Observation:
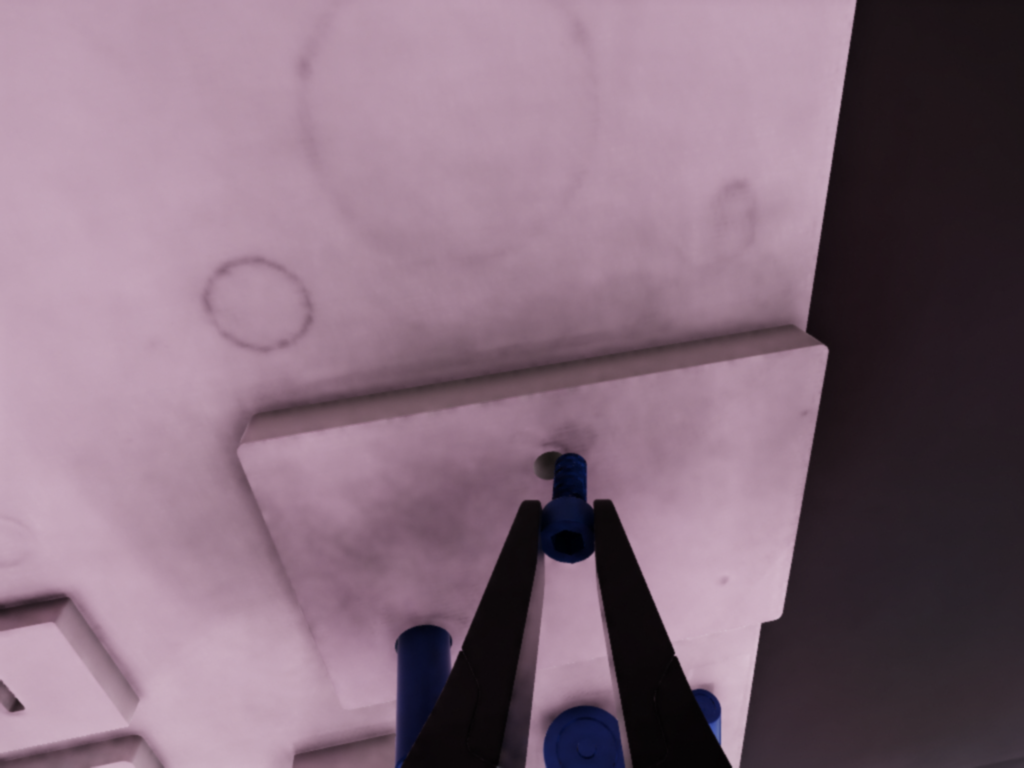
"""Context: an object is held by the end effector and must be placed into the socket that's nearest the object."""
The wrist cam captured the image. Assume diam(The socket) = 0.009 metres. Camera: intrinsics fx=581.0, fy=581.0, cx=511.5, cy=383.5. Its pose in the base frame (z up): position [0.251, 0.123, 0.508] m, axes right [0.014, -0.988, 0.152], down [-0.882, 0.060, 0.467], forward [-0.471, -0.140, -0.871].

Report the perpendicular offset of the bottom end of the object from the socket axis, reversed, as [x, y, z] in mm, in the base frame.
[-2.6, 4.4, 0.0]
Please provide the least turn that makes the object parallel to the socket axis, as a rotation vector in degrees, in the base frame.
[15, 1, 0]
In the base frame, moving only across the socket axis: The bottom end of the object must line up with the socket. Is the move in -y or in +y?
+y
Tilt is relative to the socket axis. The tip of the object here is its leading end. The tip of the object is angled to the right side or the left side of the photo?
It is angled to the right side.
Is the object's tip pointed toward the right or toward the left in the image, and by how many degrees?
Toward the right, 15°
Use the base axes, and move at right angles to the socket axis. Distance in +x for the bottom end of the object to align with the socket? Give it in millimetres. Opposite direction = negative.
-2.6
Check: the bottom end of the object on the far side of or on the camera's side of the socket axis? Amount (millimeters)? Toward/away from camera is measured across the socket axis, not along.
0.9 mm to the camera's side
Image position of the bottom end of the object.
(570, 464)
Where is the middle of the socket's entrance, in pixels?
(550, 466)
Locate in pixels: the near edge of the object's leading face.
(566, 451)
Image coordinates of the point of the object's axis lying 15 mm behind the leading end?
(569, 502)
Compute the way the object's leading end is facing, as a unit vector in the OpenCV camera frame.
[0.11, -0.48, 0.87]
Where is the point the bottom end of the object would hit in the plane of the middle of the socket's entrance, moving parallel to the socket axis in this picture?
(567, 456)
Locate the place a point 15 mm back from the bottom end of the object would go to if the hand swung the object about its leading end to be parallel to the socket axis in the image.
(586, 502)
